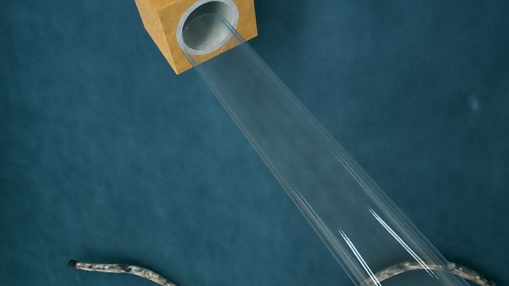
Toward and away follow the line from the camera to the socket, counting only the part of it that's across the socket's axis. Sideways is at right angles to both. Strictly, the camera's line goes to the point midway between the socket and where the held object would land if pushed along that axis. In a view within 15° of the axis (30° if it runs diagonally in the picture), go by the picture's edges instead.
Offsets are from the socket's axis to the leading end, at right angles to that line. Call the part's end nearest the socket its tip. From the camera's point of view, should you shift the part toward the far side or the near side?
The far side
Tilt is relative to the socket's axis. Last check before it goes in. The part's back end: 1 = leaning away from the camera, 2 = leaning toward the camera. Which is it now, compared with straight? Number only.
2
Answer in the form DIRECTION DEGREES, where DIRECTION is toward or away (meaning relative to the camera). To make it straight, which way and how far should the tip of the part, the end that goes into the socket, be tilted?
toward 6
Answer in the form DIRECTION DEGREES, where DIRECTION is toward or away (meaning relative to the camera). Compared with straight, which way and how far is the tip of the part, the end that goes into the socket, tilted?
away 6
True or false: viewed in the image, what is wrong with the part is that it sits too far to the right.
False
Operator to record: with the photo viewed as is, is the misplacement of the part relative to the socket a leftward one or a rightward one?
Leftward
